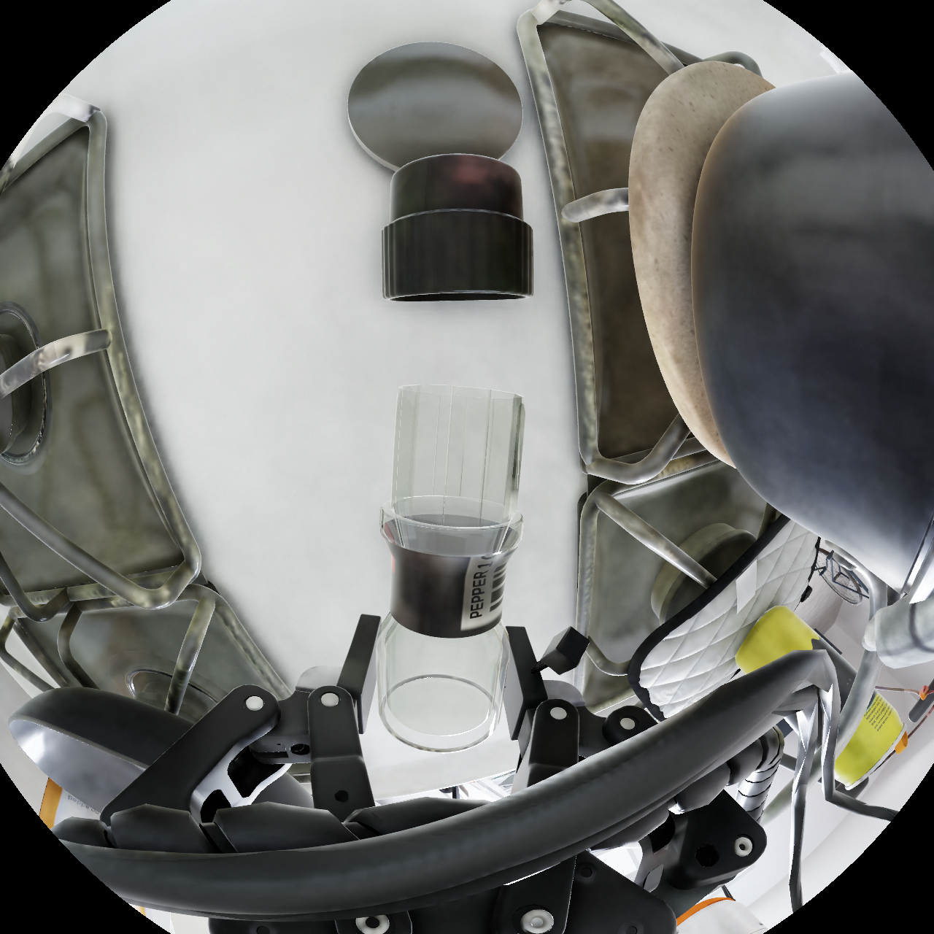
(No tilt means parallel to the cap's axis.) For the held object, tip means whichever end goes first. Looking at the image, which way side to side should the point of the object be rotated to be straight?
Left
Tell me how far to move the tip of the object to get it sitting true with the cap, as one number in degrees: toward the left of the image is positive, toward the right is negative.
5°
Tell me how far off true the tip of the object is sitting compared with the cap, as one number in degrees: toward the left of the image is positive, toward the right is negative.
-5°
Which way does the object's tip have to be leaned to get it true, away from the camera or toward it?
Toward
